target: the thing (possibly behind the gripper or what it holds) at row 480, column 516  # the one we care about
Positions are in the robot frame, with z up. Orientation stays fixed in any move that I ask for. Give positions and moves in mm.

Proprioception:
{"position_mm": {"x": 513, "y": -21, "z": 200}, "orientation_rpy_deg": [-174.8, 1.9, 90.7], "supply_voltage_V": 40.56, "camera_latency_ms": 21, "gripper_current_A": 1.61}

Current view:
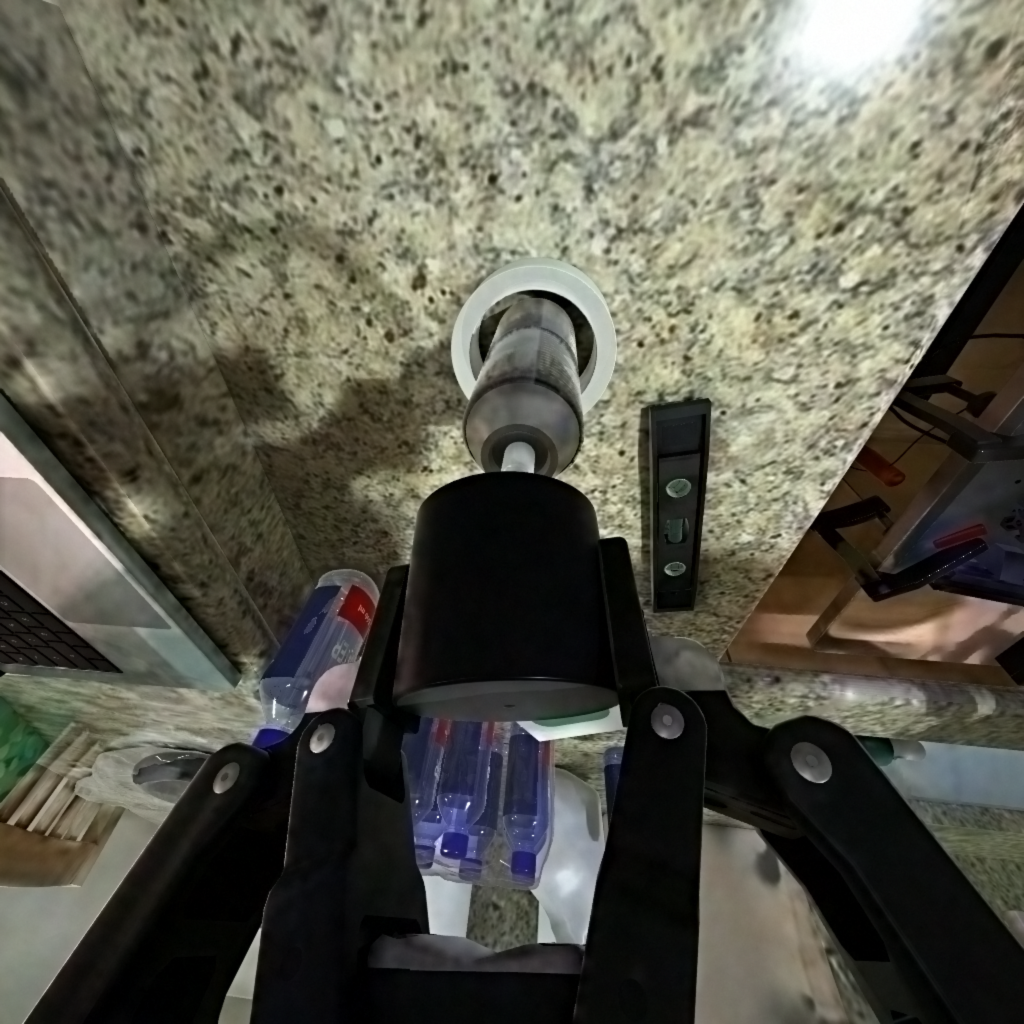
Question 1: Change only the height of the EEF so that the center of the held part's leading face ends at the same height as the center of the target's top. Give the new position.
{"x": 513, "y": -21, "z": 168}
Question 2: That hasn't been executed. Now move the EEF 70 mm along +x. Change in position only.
{"x": 70, "y": 0, "z": 0}
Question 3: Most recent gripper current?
1.61 A
